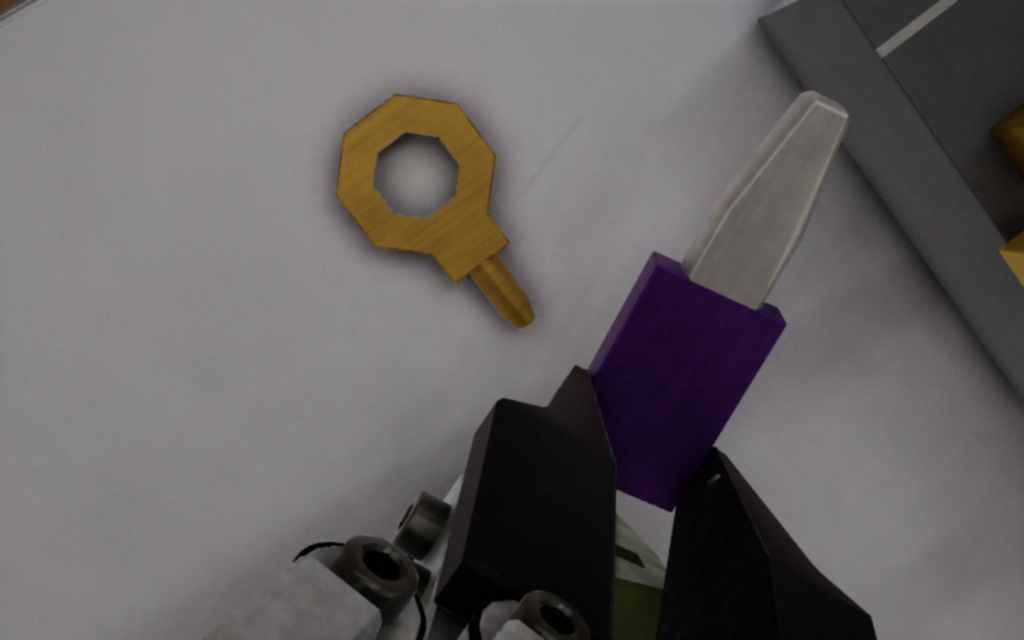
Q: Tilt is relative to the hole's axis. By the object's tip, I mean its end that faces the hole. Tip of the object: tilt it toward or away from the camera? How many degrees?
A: Toward, 15°
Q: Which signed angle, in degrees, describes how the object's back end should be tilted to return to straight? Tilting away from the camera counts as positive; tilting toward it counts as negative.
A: +15°
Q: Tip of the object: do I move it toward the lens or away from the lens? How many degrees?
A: Toward the lens, 15°
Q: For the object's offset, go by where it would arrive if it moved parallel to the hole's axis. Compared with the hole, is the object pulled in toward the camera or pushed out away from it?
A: Pulled in
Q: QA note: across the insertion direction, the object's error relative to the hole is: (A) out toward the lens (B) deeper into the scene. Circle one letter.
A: A
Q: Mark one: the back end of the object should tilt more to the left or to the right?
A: left
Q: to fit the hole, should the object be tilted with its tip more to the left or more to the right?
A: right
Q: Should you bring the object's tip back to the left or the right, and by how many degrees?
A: The right, 4°
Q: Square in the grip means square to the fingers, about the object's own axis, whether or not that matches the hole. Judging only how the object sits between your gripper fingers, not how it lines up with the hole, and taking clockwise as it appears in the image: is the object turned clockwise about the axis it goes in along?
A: No
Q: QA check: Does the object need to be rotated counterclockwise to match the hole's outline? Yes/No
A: No
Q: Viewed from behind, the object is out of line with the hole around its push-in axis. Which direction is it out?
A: Counterclockwise
